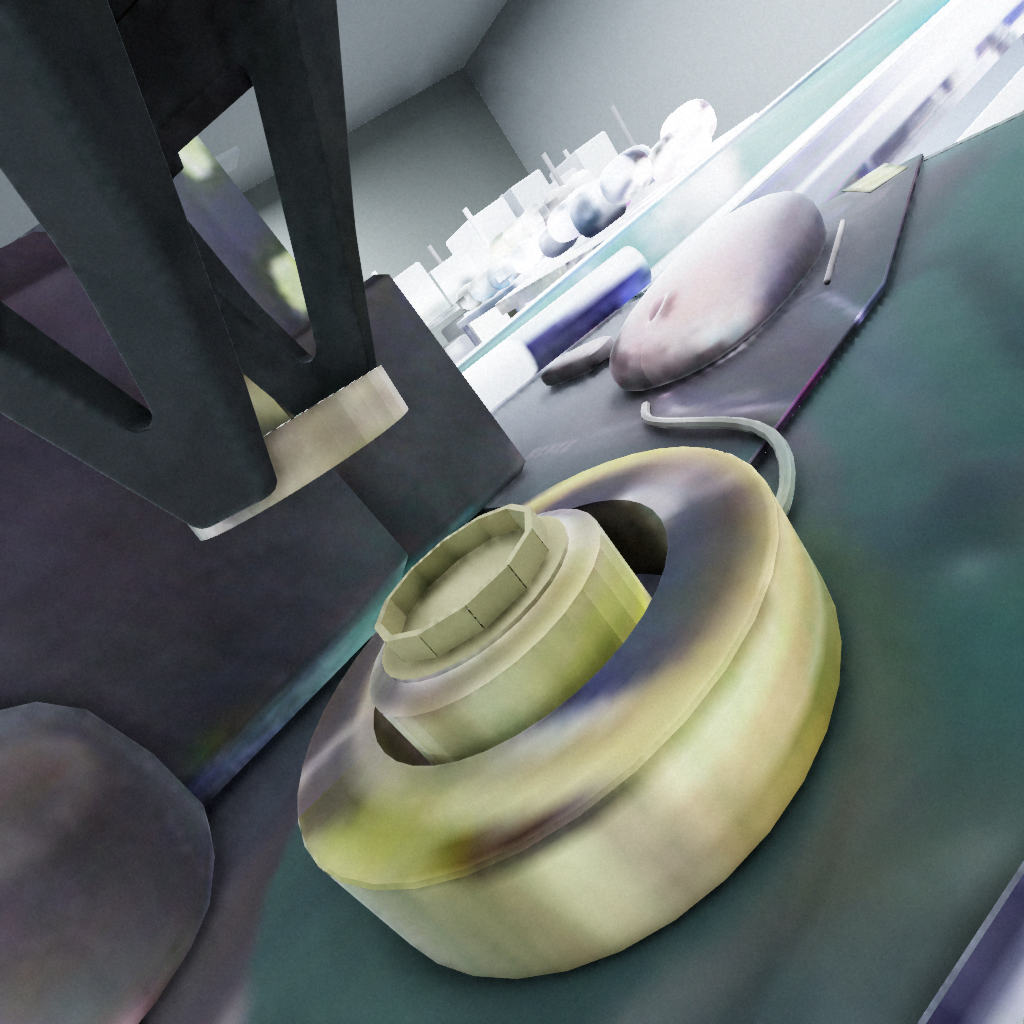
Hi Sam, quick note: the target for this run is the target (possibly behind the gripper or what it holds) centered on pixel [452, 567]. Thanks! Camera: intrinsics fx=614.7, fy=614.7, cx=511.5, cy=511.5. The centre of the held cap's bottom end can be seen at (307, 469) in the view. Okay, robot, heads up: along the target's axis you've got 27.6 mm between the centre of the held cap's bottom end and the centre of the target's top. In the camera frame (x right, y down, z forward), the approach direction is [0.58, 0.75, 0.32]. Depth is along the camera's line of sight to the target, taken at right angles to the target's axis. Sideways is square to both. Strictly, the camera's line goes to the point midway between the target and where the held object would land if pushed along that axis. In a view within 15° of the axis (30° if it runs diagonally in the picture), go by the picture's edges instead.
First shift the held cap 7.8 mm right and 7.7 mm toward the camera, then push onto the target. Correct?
Not yet. Swing the held cap's back end 6 degrees left, pivoting on its lower end. Then make that move, and slide it straight on.

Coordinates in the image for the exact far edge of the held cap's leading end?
(305, 461)

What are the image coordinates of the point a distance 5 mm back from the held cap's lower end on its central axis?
(289, 444)

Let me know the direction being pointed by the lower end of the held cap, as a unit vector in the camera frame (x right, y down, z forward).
[0.49, 0.81, 0.30]

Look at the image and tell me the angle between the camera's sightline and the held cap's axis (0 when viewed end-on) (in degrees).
85 degrees

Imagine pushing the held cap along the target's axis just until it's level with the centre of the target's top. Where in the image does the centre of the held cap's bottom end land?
(410, 586)

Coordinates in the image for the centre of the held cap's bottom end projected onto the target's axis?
(347, 442)

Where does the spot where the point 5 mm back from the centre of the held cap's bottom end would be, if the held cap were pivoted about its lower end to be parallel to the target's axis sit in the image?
(287, 446)
